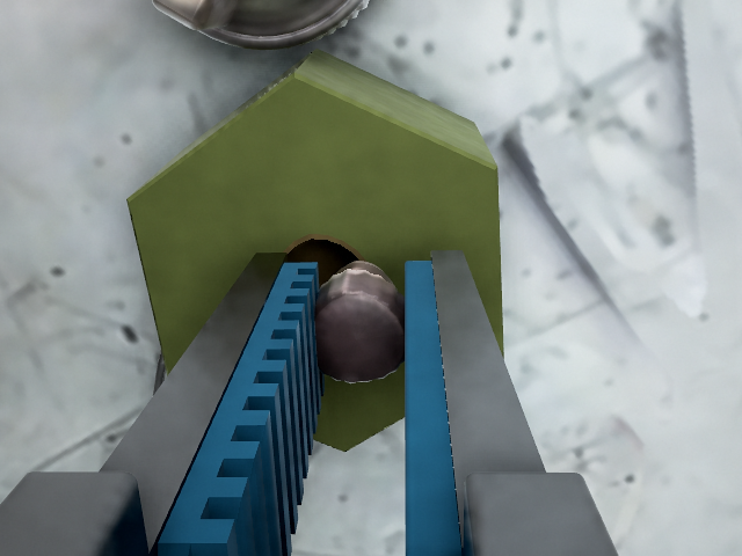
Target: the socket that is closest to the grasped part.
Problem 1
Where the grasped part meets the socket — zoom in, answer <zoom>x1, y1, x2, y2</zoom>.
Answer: <zoom>190, 120, 520, 450</zoom>
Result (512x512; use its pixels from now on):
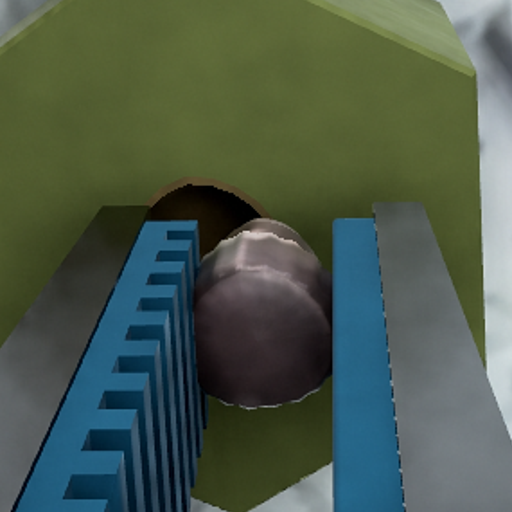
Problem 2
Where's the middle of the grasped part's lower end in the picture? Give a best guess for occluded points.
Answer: (266, 259)
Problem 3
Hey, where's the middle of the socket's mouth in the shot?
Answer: (204, 254)
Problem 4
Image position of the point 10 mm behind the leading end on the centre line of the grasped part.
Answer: (260, 314)
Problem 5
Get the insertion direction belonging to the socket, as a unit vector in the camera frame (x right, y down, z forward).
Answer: [0.03, -0.39, 0.92]
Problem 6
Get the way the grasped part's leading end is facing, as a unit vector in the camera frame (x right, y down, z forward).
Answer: [0.03, -0.39, 0.92]
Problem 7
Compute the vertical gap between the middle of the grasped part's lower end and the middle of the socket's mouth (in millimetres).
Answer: 7.2
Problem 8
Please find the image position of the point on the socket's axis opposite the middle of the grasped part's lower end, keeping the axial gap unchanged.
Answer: (196, 289)
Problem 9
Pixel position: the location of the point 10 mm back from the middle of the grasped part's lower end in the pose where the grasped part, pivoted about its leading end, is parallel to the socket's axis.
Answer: (261, 314)
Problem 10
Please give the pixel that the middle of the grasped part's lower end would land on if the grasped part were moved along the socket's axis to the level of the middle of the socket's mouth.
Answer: (269, 226)
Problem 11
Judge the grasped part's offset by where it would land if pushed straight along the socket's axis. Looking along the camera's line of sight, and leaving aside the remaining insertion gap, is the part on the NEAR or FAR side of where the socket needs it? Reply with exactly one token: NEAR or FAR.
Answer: NEAR
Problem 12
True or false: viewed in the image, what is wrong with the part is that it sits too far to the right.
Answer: True
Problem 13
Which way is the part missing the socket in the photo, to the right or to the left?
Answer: It's missing it to the right.
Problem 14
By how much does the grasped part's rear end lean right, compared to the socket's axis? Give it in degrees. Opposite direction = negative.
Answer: 0
